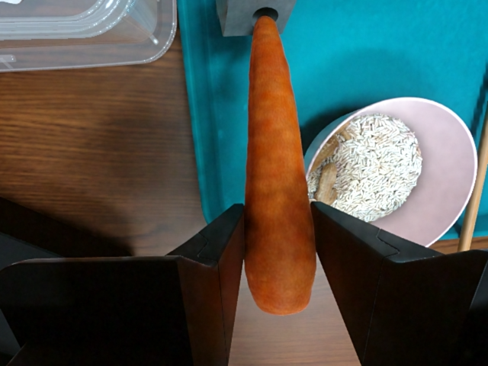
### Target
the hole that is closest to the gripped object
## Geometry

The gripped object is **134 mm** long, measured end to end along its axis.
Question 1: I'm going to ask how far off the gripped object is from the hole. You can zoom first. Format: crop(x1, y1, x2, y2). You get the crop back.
crop(200, 0, 320, 120)
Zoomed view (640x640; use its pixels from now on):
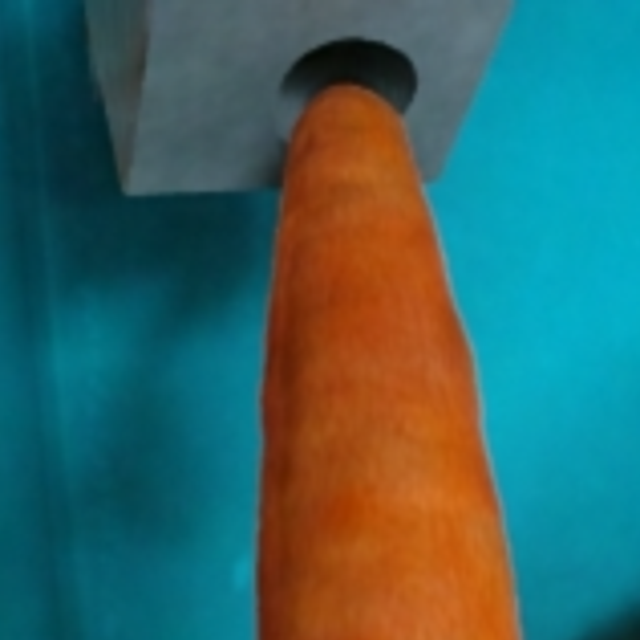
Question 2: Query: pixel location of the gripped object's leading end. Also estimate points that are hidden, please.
(343, 97)
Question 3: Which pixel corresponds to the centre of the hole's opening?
(345, 96)
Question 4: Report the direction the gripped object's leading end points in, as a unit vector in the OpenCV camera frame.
[-0.04, -0.99, 0.16]
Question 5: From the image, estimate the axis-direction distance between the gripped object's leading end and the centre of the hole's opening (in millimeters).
2 mm
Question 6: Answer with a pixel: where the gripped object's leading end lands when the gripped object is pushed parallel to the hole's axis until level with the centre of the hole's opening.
(339, 77)
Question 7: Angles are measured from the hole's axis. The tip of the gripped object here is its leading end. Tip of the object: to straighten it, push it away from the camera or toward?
Toward
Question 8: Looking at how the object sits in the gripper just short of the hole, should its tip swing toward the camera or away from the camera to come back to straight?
Its tip should swing 2° toward the camera.
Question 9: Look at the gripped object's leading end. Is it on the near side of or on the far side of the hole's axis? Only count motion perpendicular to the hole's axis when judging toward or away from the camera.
Near side
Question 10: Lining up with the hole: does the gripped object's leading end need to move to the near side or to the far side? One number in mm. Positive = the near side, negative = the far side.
-2
